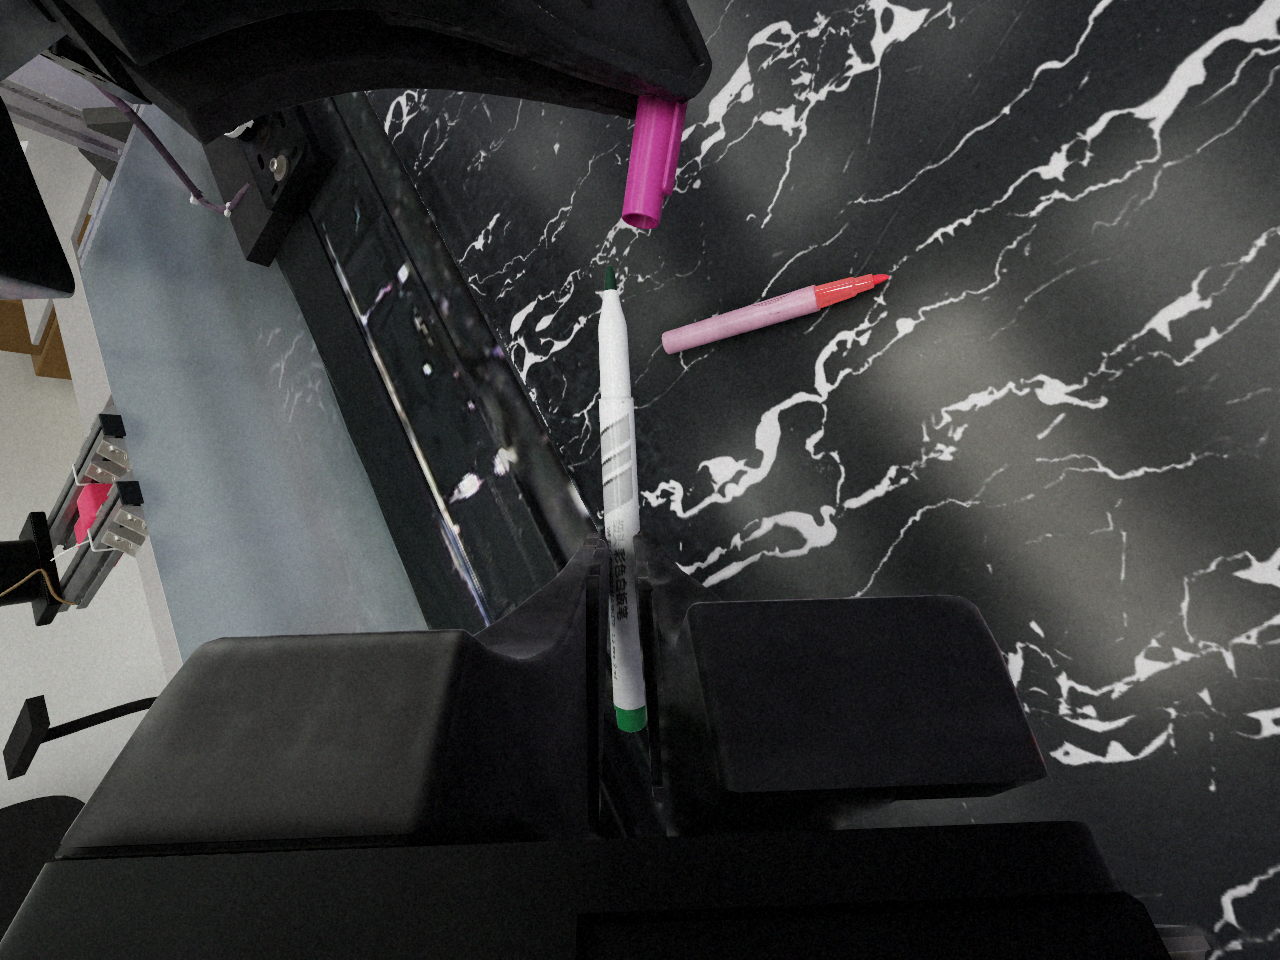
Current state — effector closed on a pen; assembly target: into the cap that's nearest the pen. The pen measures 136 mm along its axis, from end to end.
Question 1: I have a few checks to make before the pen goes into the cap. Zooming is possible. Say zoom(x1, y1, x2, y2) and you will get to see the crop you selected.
zoom(490, 140, 710, 360)
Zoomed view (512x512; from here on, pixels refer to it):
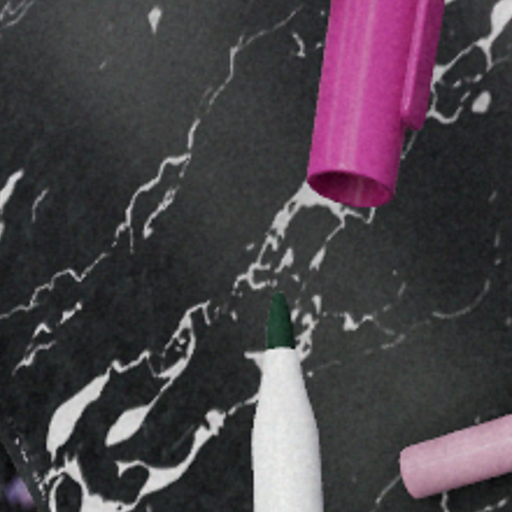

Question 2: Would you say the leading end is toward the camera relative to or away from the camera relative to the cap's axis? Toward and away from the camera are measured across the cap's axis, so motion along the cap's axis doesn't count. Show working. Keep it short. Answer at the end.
Leading end at [278, 292], cap at [350, 189]
Gap along the axis ≈ 14.9 mm
Pushed straight in, it lands at [298, 160]
Its miss has a component of 17.5 px toward the camera
Scale that way ≈ 3.28 px/mm
Offset = 17.5 / 3.28 = 5.3 mm
Answer: toward

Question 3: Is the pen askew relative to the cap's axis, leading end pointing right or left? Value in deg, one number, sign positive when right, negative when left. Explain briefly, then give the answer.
Leading end at [278, 292]
20 mm back along its center line: [286, 465]
If it were straight, that would be at [252, 463]
The difference has a component of 34.1 px right
At about 8.36 px/mm, that's 34.1 / 8.36 = 4.1 mm
Its rear end leans asin(4.1 / 20) = 12° that way, so its leading end points left
Answer: -12

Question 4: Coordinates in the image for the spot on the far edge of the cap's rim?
[347, 203]

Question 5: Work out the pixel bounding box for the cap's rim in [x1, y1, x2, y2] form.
[312, 172, 387, 204]

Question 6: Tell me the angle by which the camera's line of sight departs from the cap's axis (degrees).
70°

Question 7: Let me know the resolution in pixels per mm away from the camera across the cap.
3.1

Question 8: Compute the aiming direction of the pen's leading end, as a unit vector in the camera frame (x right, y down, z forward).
[-0.04, -0.99, -0.13]

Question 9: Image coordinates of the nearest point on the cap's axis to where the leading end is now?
[330, 314]
